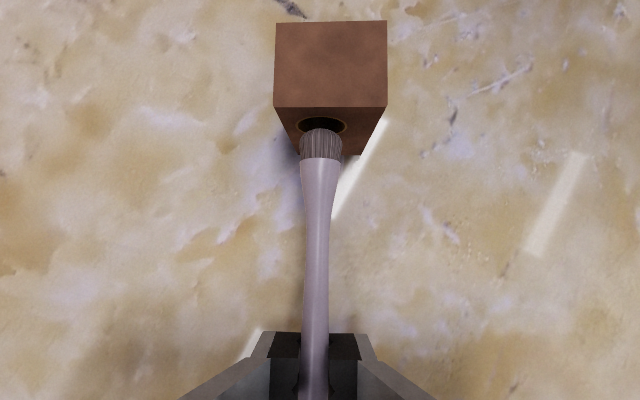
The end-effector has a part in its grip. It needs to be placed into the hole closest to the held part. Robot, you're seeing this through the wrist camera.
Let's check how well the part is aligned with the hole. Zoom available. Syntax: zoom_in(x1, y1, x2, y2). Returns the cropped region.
zoom_in(230, 80, 460, 310)
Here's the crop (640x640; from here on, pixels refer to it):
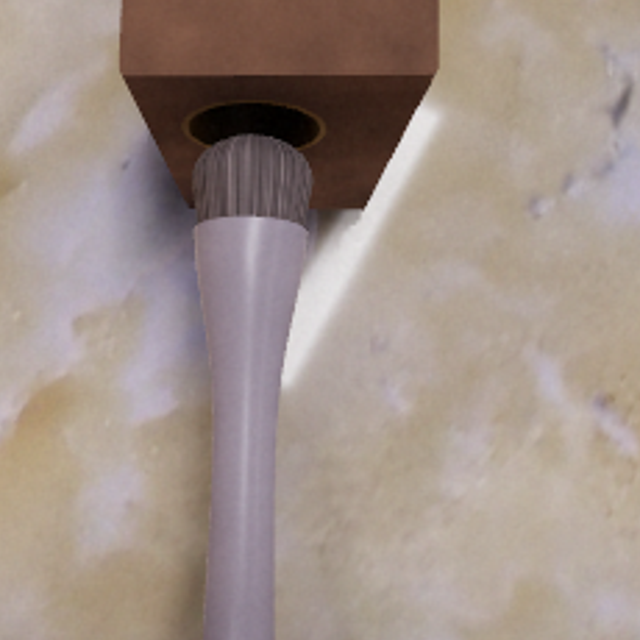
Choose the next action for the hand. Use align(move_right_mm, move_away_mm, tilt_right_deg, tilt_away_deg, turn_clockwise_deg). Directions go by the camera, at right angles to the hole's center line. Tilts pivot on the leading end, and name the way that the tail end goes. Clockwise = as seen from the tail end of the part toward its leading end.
align(0.1, 1.8, 0, 1, 0)
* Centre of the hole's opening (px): (254, 130)
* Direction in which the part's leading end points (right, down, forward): [0.03, -1.00, 0.09]
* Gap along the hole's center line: 2 mm
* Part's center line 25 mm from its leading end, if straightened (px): (249, 316)
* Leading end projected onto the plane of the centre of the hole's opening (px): (253, 125)
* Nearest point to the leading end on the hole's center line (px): (253, 145)
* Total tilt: 1°
